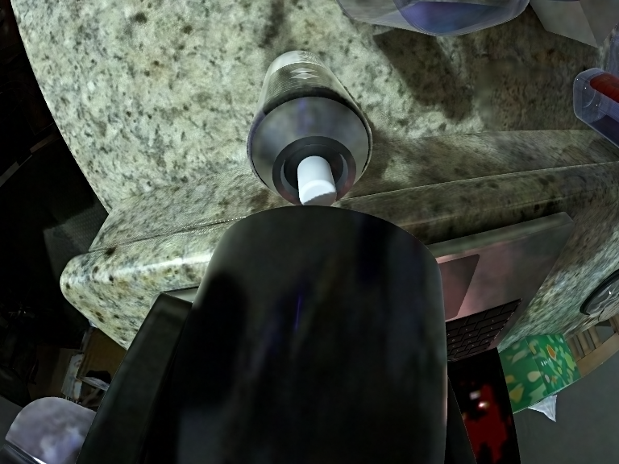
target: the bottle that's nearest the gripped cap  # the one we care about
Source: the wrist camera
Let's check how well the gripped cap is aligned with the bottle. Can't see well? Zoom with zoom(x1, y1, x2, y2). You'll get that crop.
zoom(110, 80, 470, 440)
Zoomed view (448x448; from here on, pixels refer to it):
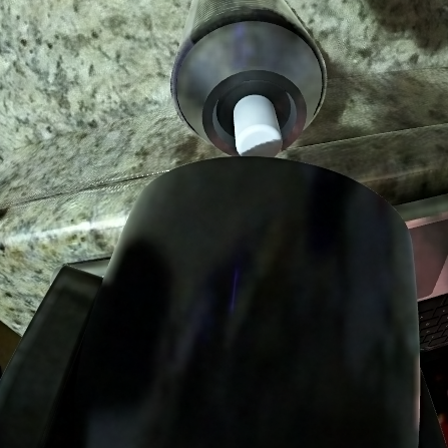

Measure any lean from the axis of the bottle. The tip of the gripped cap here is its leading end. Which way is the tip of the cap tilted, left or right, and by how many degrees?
Right, 14.2 degrees

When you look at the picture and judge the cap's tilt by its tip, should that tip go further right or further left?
The tip should go further left.

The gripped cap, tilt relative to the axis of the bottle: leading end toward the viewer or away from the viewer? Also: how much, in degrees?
toward, 4.4°

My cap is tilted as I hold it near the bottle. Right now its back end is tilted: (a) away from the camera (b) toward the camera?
a

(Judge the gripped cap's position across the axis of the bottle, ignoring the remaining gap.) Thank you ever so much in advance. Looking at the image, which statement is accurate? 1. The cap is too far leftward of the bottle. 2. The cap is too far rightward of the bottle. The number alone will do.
1

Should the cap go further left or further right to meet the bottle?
right

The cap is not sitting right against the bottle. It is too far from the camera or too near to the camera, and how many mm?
Too near to the camera, by 0.6 mm.

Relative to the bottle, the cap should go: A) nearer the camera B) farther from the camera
B

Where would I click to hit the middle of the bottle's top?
(259, 146)

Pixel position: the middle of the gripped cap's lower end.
(268, 258)

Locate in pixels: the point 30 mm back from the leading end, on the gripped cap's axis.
(240, 425)

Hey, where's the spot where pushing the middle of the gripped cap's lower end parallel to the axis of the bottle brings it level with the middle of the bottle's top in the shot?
(252, 145)

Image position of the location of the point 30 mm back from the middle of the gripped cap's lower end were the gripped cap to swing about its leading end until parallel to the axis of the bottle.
(289, 424)

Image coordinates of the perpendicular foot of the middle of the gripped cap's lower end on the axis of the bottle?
(278, 258)
